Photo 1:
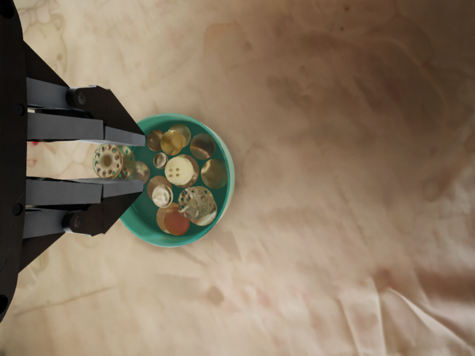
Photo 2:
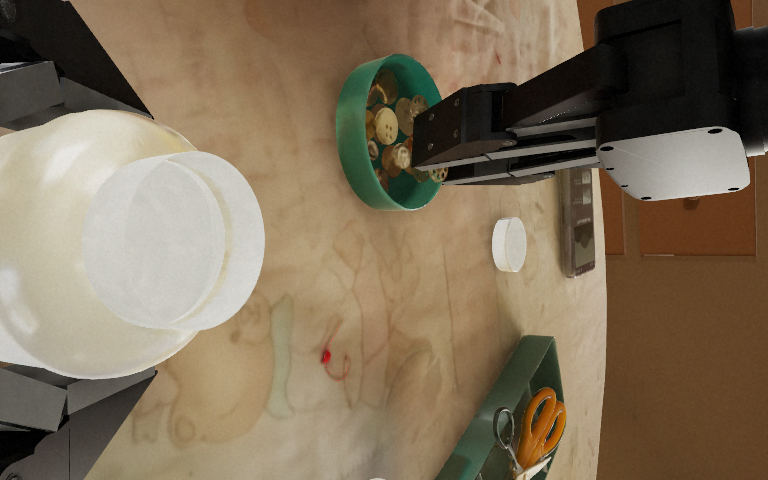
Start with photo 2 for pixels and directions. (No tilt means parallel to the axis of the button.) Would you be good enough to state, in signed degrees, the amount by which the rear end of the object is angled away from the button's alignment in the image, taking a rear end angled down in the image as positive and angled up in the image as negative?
+4°
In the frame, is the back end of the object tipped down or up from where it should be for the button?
down
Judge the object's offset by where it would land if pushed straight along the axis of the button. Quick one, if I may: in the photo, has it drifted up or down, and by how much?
Up, 9.8 mm
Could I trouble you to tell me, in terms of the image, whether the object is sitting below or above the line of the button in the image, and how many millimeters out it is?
Above, 9.8 mm
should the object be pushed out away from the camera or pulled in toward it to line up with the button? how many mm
pushed out away from the camera, 4.4 mm
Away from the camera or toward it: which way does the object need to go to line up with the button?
away
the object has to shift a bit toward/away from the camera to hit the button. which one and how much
away, 4.4 mm
